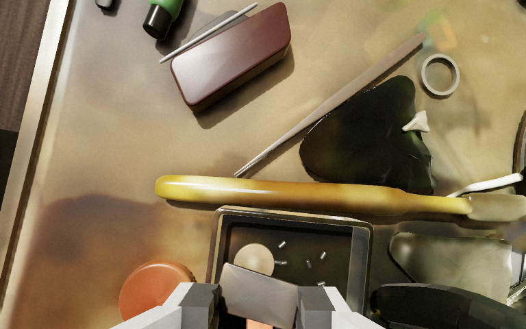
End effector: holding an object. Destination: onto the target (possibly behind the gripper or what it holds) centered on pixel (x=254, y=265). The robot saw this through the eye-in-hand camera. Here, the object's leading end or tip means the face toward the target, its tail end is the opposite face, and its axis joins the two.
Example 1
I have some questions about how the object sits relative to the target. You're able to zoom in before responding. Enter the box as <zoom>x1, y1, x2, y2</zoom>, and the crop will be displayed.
<zoom>190, 209, 310, 329</zoom>
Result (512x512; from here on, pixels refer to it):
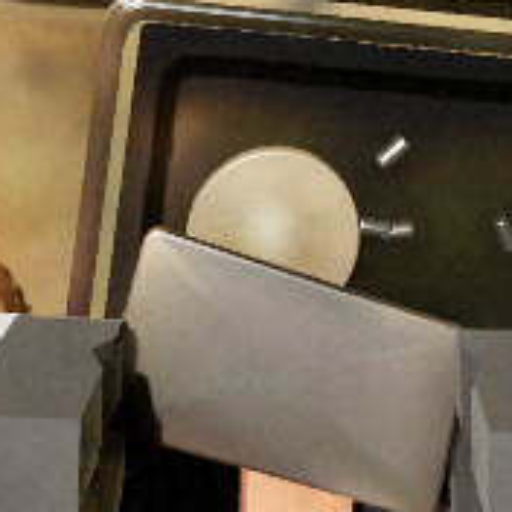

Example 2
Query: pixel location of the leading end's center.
[288, 363]

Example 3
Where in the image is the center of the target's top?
[274, 239]

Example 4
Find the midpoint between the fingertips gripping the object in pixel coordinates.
[289, 395]

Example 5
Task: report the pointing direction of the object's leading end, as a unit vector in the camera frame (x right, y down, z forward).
[-0.01, 0.28, 0.96]

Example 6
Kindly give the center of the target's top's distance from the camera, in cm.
11.1 cm

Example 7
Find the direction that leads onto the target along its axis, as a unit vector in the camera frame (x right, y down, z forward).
[-0.10, 0.04, 0.99]

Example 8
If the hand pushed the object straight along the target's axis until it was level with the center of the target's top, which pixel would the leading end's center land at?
[274, 257]

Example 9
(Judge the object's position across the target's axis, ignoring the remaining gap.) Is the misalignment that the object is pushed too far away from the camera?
Yes

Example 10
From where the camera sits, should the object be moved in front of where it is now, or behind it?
in front

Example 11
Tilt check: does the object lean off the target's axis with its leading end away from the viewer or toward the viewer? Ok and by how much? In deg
away, 15°

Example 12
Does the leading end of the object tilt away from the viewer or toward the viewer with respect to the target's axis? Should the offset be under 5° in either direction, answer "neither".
away
